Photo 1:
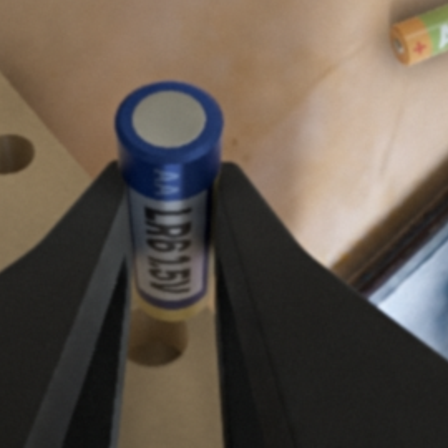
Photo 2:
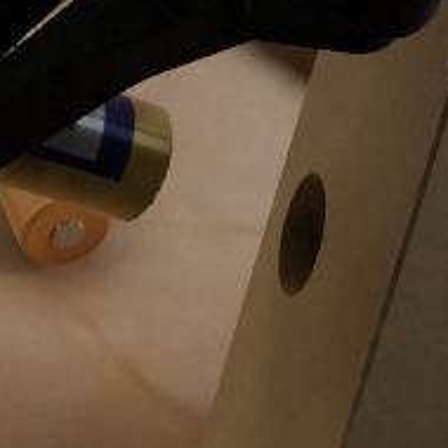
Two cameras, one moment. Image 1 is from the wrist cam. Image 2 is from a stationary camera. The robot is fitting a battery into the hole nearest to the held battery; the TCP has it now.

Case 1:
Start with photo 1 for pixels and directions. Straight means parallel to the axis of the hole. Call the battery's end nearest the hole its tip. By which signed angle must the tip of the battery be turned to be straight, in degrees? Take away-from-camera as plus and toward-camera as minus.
-9°
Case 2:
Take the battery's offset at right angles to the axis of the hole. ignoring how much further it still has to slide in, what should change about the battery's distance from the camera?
make it farther
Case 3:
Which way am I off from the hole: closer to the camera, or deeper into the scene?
Closer to the camera.
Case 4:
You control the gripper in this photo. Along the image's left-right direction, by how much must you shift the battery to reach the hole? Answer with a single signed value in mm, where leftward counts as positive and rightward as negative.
+4.0 mm
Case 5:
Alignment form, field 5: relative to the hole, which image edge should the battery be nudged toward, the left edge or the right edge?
Left edge
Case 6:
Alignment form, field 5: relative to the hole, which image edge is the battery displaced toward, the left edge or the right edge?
Right edge
